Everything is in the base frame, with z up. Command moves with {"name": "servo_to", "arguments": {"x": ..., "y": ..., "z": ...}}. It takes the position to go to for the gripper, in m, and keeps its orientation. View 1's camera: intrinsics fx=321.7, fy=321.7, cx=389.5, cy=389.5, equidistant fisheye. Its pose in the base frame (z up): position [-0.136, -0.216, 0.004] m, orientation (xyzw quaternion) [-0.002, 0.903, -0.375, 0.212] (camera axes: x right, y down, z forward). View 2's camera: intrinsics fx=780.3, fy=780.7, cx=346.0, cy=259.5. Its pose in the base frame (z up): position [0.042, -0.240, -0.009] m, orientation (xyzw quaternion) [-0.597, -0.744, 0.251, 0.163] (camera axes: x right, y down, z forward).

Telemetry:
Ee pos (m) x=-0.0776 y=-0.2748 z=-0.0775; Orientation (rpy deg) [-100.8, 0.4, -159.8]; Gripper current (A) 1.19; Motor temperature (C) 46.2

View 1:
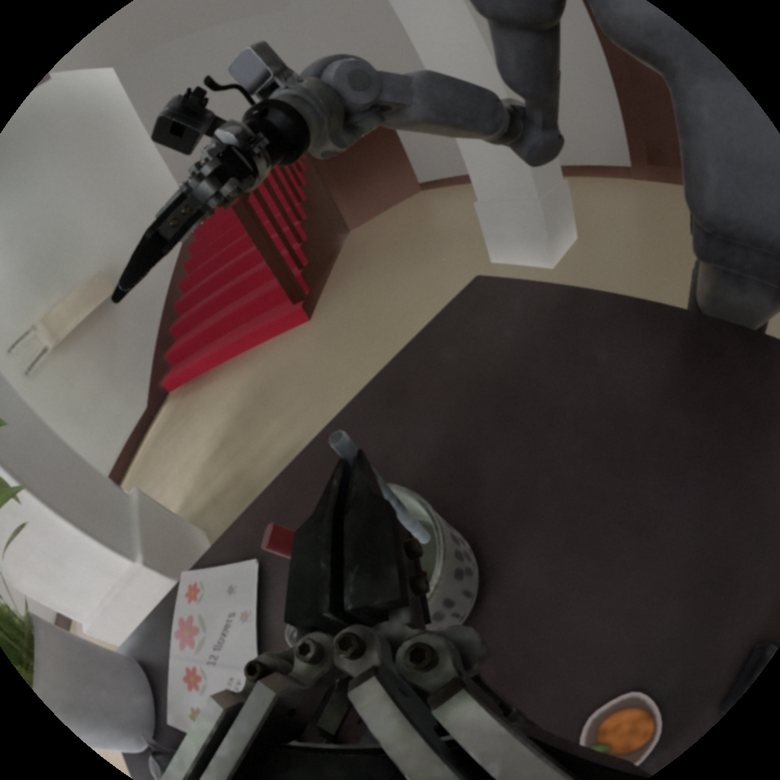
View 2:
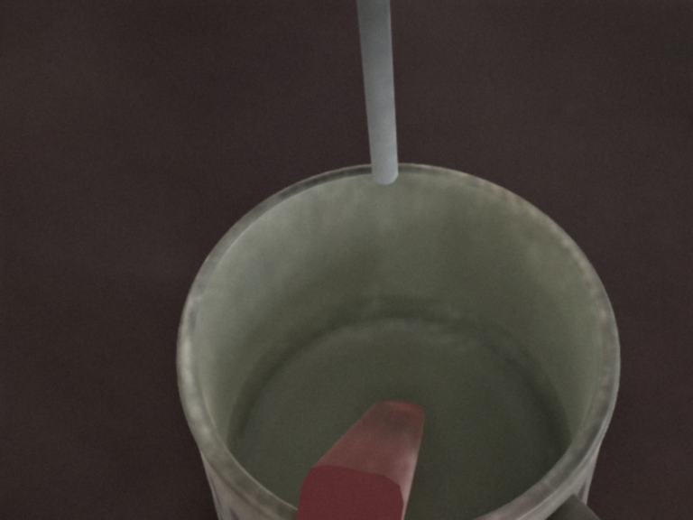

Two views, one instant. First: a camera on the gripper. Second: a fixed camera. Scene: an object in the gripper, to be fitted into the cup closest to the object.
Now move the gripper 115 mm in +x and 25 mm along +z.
{"name": "servo_to", "arguments": {"x": 0.0374, "y": -0.2748, "z": -0.0525}}
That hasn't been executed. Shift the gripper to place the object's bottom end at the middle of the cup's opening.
{"name": "servo_to", "arguments": {"x": -0.0395, "y": -0.2648, "z": -0.0819}}
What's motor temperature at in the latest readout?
46.2 C
